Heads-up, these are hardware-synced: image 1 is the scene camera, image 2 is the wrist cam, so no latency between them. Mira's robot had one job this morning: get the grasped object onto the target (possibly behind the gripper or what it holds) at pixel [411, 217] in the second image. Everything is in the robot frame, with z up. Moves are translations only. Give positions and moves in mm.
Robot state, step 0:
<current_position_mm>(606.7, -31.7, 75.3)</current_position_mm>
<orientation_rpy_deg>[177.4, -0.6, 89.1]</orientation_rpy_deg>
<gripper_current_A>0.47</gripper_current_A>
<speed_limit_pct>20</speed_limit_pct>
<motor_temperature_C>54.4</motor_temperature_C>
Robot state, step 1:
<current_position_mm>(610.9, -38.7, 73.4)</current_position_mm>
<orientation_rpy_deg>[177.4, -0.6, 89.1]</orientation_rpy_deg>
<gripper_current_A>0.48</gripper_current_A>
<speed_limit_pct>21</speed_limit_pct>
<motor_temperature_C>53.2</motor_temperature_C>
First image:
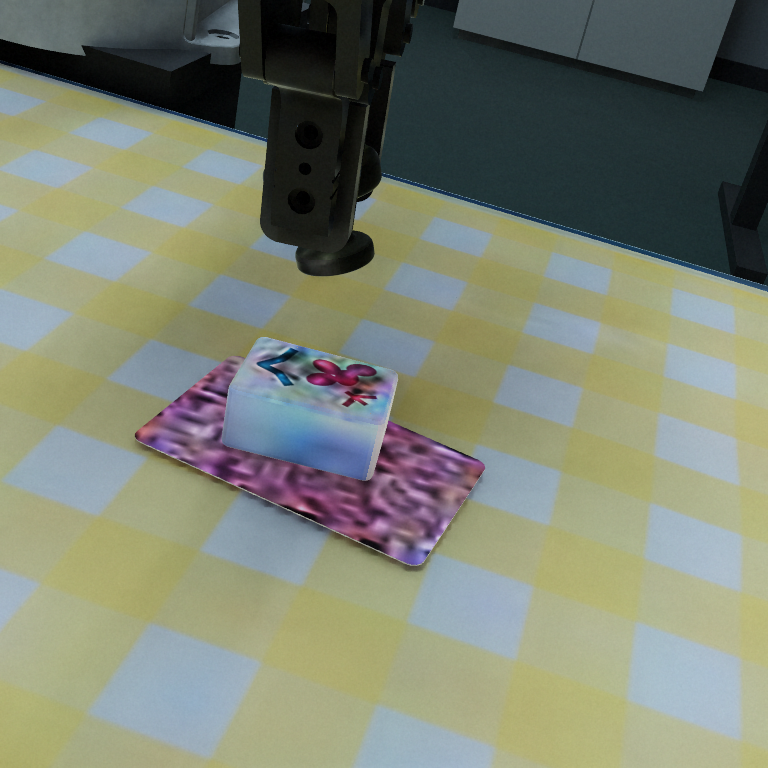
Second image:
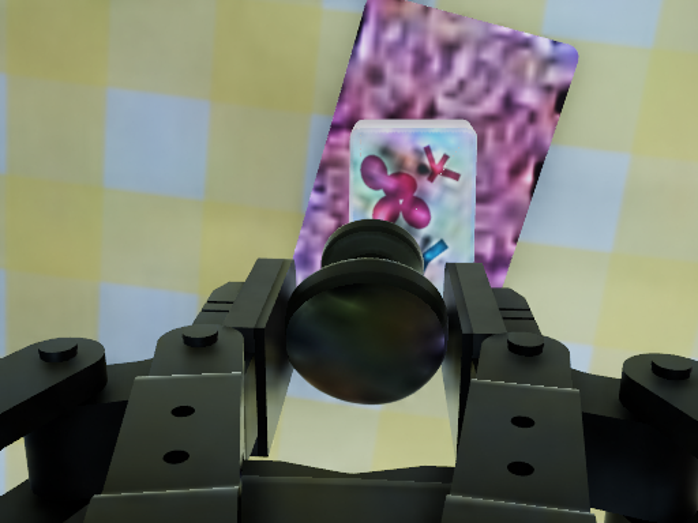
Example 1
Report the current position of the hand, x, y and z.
(610.9, -38.7, 73.4)

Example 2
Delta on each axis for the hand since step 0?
(4.2, -7.0, -1.9)
